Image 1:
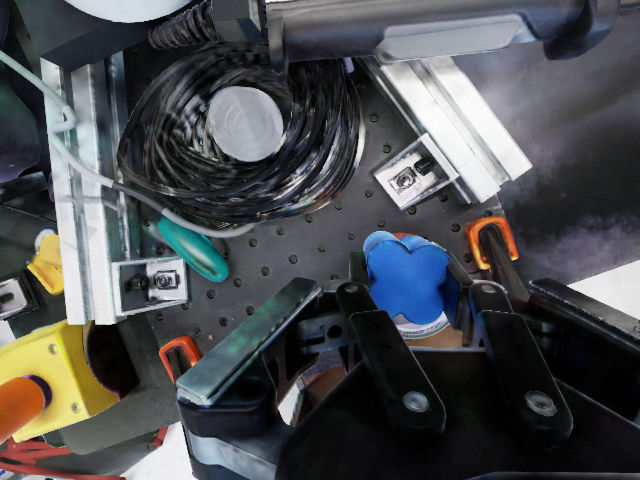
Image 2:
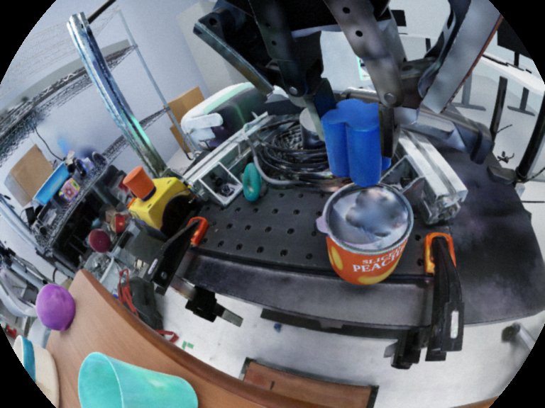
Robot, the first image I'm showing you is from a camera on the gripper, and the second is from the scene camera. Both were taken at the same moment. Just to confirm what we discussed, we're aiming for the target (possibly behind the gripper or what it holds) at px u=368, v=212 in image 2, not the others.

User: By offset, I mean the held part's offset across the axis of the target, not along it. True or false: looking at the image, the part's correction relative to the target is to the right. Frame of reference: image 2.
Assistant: True
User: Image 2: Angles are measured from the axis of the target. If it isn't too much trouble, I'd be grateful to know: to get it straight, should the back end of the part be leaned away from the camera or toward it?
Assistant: Away
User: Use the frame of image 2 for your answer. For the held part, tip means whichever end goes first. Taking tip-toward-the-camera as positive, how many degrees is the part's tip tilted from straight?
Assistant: -1.9 degrees
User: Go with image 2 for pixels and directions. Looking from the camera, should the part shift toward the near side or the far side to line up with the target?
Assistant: Near side
